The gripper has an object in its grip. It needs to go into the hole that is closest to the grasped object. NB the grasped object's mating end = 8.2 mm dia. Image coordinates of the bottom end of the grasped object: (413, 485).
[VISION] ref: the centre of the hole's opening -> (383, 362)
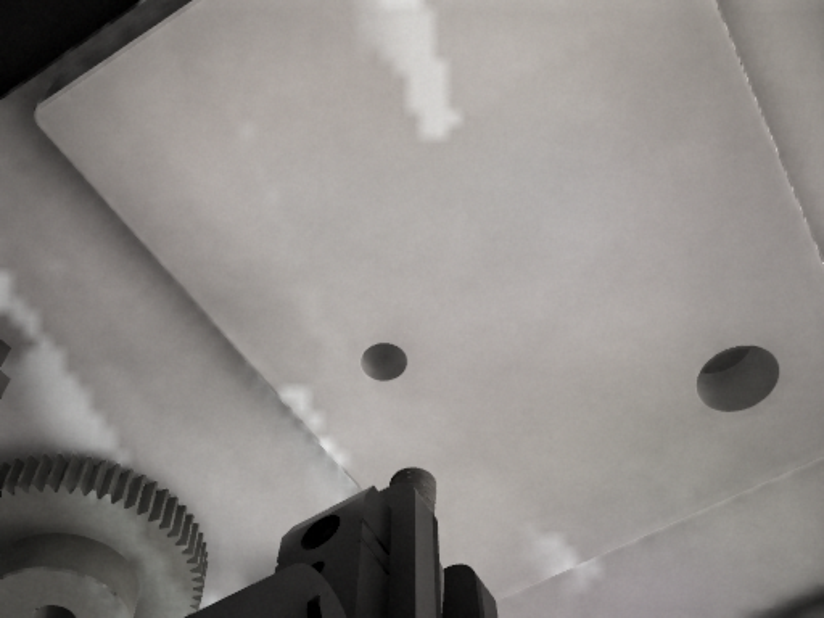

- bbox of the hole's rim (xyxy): [361, 343, 406, 380]
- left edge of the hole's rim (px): (360, 363)
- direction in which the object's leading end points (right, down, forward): [0.08, -0.50, 0.86]
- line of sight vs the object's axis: 40.9°
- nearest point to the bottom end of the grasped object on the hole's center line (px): (388, 464)
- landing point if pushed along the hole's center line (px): (405, 382)

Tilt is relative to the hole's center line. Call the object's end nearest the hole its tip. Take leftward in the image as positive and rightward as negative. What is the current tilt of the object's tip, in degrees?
-7.4°

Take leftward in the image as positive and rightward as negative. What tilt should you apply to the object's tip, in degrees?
7.4°

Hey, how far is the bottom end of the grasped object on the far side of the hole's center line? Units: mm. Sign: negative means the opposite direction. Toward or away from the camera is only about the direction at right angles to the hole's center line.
5.2

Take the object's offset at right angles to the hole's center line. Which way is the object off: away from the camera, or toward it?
away
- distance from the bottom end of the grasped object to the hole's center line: 6.6 mm
